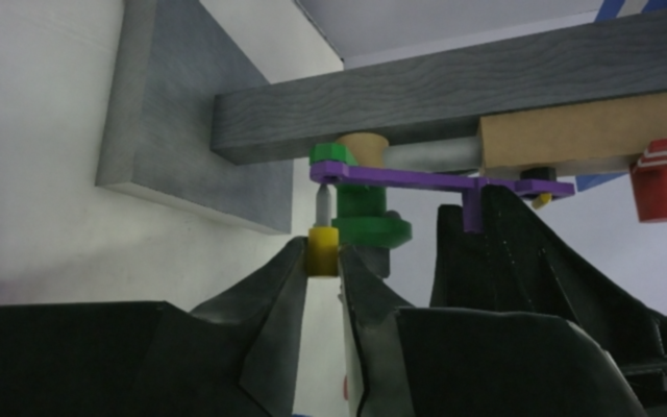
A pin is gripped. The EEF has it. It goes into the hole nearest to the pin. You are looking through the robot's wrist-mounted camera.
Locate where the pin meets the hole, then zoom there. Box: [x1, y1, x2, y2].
[270, 150, 380, 260]
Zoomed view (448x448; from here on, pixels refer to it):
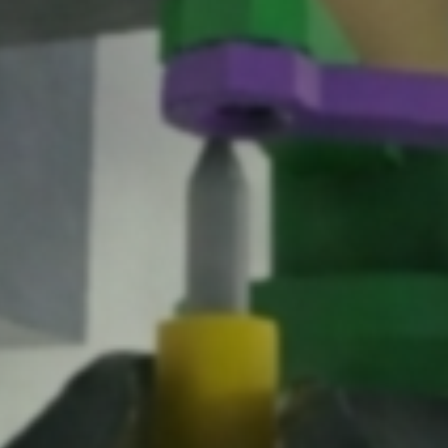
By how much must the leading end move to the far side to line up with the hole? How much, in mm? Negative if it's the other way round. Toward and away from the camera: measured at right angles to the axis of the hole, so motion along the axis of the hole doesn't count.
-0.5
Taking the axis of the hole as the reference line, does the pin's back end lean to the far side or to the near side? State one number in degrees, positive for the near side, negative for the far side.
5
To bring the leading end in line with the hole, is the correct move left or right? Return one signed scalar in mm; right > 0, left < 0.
2.8
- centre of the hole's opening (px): [242, 118]
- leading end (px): [218, 138]
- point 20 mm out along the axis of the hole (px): [240, 291]
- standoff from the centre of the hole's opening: 2.2 mm
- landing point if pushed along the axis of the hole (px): [218, 119]
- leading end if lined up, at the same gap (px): [242, 137]
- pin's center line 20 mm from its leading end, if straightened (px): [215, 312]
